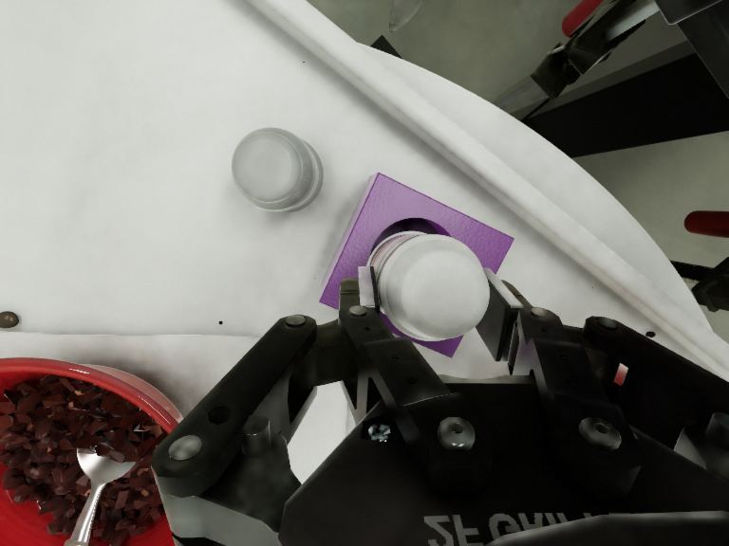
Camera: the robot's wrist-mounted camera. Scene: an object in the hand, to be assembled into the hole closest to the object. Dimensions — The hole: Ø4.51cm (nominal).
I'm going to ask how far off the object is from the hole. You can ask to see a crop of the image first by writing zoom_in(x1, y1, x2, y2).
zoom_in(320, 110, 530, 320)
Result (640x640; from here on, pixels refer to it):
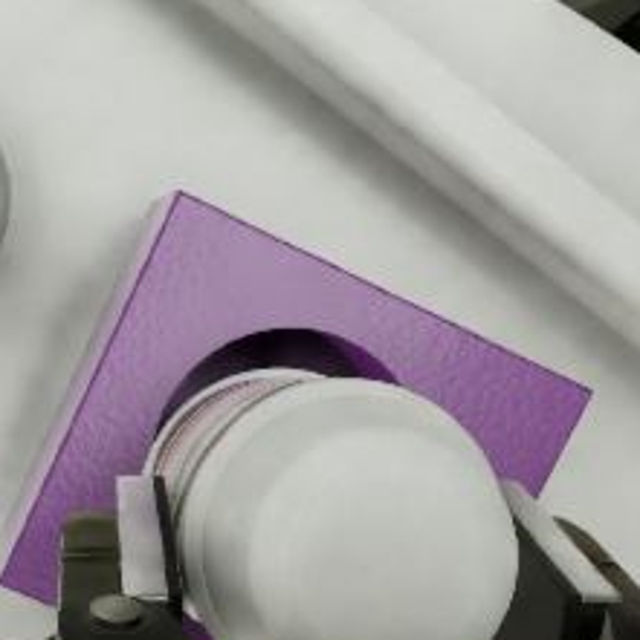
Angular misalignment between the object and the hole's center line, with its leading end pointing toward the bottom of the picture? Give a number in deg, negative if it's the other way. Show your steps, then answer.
Leading end at (275,506)
50 mm back along its center line: (345,542)
If it were straight, that would be at (352,590)
The difference has a component of 47.8 px toward the top of the picture
At about 8.07 px/mm, that's 47.8 / 8.07 = 5.9 mm
Its tail end leans asin(5.9 / 50) = 7° that way, so its leading end points toward the bottom of the picture
Answer: +7
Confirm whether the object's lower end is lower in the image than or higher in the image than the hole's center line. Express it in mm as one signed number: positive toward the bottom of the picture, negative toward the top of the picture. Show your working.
Leading end at (275,506), hole at (287,465)
Gap along the axis ≈ 6.6 mm
Pushed straight in, it lands at (267,498)
Its miss has a component of 32.5 px toward the bottom of the picture
Scale that way ≈ 5.95 px/mm
Offset = 32.5 / 5.95 = 5.5 mm
Answer: +5.5
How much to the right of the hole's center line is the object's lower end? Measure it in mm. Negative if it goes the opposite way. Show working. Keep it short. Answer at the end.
Leading end at (275,506), hole at (287,465)
Gap along the axis ≈ 6.6 mm
Pushed straight in, it lands at (267,498)
Its miss has a component of 19.2 px left
Scale that way ≈ 6.01 px/mm
Offset = 19.2 / 6.01 = 3.2 mm
Answer: -3.2
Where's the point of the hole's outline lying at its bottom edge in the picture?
(284,597)
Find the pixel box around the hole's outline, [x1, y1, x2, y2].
[151, 328, 422, 596]
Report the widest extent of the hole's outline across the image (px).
276 px
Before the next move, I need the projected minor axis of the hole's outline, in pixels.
264 px
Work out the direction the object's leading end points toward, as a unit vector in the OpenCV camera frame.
[-0.05, -0.08, 1.00]
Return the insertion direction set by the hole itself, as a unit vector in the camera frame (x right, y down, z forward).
[-0.07, -0.20, 0.98]
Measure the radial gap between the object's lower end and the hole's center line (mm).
6.3 mm
